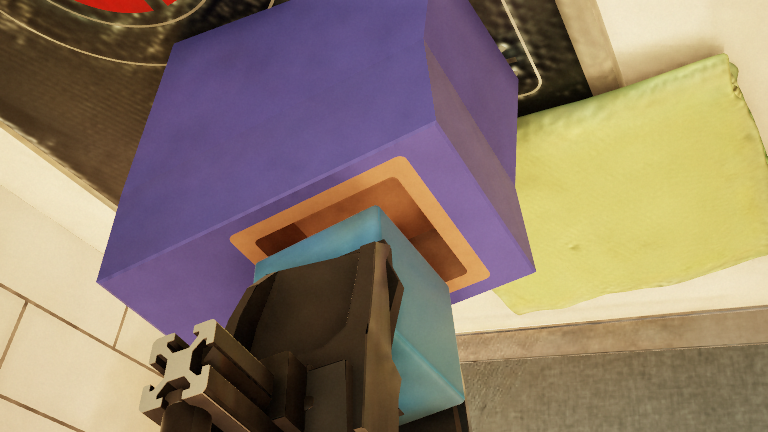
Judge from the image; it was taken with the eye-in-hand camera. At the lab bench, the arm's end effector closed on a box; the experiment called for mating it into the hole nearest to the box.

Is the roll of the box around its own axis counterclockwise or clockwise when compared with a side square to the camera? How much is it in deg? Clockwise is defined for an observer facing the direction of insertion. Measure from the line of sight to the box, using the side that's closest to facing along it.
counterclockwise, 32 degrees

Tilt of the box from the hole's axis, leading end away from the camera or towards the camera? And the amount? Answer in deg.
0 degrees

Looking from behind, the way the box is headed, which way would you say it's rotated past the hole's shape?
Counterclockwise.

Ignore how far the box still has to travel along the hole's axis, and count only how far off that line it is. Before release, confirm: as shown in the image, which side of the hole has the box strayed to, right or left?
Left

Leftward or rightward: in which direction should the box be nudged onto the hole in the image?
Rightward
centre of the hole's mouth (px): [363, 257]
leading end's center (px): [353, 274]
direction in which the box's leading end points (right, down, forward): [-0.04, -0.69, 0.72]
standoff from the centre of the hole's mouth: 4.8 mm
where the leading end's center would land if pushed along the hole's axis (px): [353, 257]
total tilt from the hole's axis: 0 degrees
